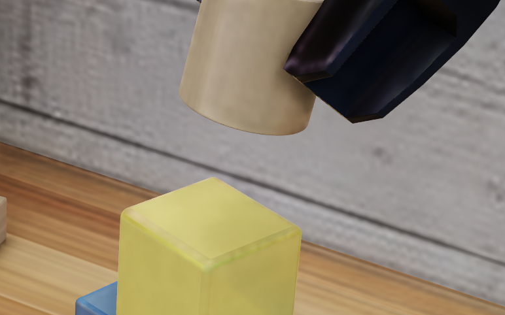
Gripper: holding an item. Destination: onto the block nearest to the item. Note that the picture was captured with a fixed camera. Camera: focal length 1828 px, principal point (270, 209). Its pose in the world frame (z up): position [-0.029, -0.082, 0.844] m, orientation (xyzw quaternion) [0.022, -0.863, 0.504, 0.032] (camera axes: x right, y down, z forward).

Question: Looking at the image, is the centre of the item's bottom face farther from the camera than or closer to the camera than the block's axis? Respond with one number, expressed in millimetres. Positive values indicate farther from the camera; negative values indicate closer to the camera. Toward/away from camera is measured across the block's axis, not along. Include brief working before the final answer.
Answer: Bottom at (243, 108), block at (211, 217)
Gap along the axis ≈ 30.3 mm
Pushed straight on, it lands at (233, 232)
Its miss has a component of 13.6 px closer to the camera
Scale that way ≈ 2.26 px/mm
Offset = 13.6 / 2.26 = 6.0 mm
Answer: -6.0

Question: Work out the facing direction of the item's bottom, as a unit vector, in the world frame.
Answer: [0.17, 0.11, -0.98]

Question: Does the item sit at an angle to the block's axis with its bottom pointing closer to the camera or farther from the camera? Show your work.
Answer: Bottom at (243, 108)
20 mm back along its center line: (267, 20)
If it were straight, that would be at (250, 21)
The difference has a component of 4.2 px farther from the camera
At about 1.94 px/mm, that's 4.2 / 1.94 = 2.2 mm
Its top leans asin(2.2 / 20) = 6° that way, so its bottom points closer to the camera
Answer: closer

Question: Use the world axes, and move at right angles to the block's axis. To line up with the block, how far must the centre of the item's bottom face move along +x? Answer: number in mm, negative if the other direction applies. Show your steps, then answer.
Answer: Move right ≈ -5.1 mm, along [-1.00, 0.01, 0.00]
Move farther from the camera ≈ 6.0 mm, along [-0.01, -1.00, 0.00]
x: -5.1 × -1.0 + 6.0 × -0.01 = 5.0 mm
Answer: 5.0

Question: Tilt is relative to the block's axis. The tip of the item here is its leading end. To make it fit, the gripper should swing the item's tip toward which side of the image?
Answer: Right

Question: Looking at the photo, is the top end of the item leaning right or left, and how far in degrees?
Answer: Right, 10°

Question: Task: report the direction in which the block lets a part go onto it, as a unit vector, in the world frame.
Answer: [0.00, 0.00, -1.00]

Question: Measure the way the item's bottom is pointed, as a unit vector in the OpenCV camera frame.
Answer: [-0.25, 0.89, 0.38]

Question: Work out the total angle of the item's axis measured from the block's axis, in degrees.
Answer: 12
